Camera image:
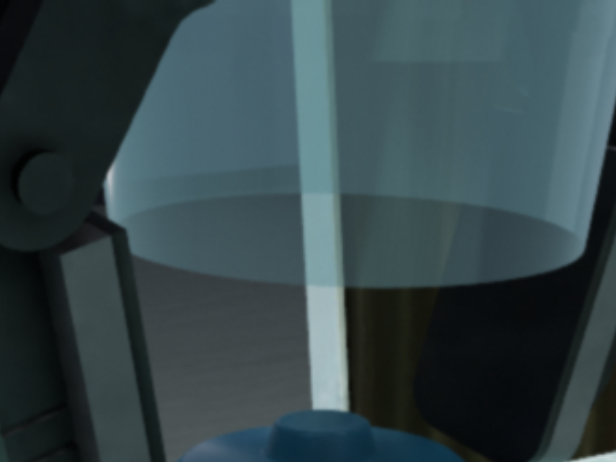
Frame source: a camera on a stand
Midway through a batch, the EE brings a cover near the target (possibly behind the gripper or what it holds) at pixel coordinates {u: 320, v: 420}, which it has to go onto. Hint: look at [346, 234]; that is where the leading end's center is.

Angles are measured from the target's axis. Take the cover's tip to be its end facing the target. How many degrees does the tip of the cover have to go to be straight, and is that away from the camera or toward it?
2°, toward the camera
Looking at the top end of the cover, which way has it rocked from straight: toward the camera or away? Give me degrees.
Toward the camera, 2°
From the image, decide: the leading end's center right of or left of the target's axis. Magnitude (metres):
Right, 0.0026 m
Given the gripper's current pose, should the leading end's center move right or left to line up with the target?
Left
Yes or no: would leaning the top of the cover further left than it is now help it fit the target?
yes
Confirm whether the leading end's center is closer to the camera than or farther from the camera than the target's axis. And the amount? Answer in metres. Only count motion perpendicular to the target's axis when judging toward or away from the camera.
Closer, 0.0005 m
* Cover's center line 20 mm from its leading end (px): [354, 28]
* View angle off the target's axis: 75 deg
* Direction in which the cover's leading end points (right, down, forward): [-0.02, 0.93, 0.37]
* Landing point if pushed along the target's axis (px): [345, 421]
